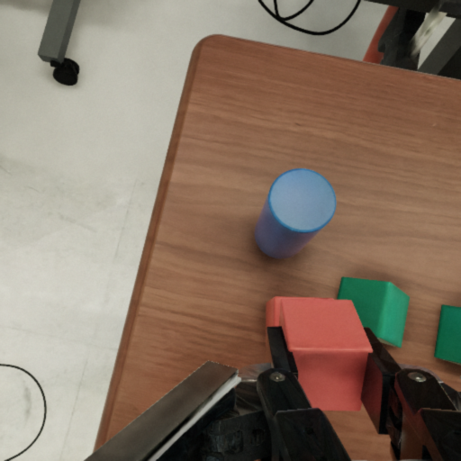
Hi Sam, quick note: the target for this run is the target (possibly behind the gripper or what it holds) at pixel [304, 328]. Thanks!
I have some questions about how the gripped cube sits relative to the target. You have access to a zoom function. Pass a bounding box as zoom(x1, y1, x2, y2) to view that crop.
zoom(230, 260, 390, 420)
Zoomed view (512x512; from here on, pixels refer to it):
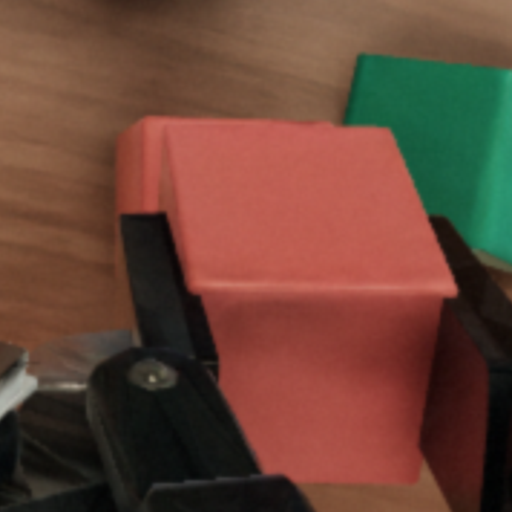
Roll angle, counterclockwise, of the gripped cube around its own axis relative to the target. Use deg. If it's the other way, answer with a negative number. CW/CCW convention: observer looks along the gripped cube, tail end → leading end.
1
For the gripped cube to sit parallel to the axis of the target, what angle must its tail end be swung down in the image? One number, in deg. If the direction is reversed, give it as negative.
-41
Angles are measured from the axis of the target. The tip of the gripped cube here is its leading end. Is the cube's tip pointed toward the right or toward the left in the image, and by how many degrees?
Toward the right, 3°
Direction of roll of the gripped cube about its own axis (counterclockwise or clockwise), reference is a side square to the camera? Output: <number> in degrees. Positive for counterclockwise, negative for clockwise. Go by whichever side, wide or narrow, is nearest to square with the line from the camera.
-16
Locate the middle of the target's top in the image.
(240, 219)
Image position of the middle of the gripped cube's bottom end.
(265, 216)
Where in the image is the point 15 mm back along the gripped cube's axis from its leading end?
(285, 297)
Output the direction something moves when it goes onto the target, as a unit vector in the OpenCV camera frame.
[-0.04, 0.26, 0.97]
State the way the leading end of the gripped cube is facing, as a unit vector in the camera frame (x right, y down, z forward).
[0.02, -0.43, 0.90]
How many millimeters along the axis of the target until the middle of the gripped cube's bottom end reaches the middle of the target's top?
Can't tell exactly when looking along the axis: probably 8 to 29 mm. A side view would settle it.
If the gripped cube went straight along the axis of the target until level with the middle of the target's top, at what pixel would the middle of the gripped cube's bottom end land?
(228, 221)
